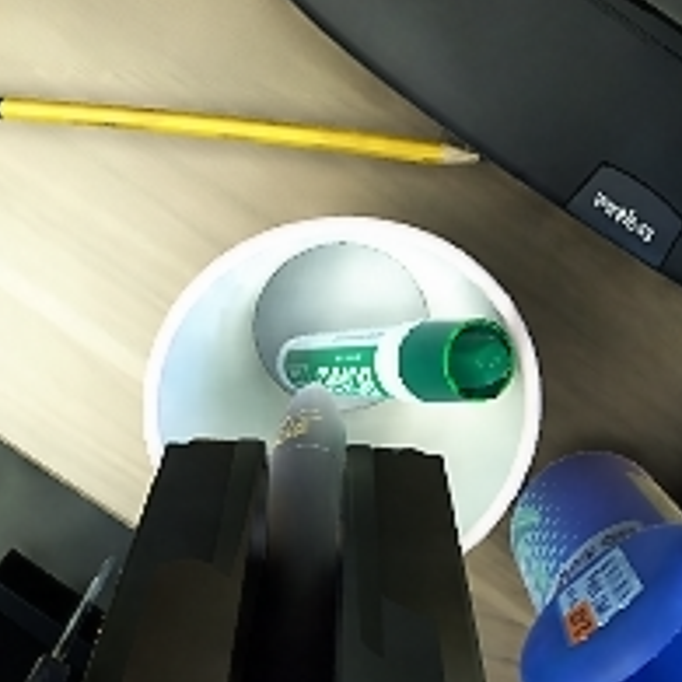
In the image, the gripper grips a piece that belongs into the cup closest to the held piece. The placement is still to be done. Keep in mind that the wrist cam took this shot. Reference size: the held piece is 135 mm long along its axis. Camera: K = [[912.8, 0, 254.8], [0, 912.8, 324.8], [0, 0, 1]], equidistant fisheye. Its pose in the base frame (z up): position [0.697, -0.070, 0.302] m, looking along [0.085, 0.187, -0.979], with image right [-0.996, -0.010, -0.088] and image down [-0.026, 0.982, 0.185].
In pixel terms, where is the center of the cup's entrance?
[342, 417]
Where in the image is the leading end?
[315, 396]
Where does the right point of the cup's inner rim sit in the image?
[527, 419]
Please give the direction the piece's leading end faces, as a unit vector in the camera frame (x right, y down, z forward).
[0.08, -0.08, 0.99]
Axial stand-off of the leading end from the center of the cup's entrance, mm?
Unclear at this size: about 22 to 43 mm. A closer look would settle it.
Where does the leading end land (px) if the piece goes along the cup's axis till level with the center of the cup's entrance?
[318, 363]
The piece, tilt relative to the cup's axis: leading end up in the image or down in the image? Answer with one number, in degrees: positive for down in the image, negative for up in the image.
6
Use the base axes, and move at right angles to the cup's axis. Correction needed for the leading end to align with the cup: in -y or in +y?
+y
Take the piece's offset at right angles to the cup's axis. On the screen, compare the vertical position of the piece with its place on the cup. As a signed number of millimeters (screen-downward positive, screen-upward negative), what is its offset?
-12.1 mm
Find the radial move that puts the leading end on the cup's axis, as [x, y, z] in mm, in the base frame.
[-5.7, 12.0, 0.0]
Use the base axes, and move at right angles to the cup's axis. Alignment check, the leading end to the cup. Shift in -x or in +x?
-x
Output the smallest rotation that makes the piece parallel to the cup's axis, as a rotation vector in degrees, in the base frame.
[-6, 0, 0]
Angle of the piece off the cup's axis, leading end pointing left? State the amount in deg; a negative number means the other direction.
0
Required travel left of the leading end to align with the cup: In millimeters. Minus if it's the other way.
-5.6
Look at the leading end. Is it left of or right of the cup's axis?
Left
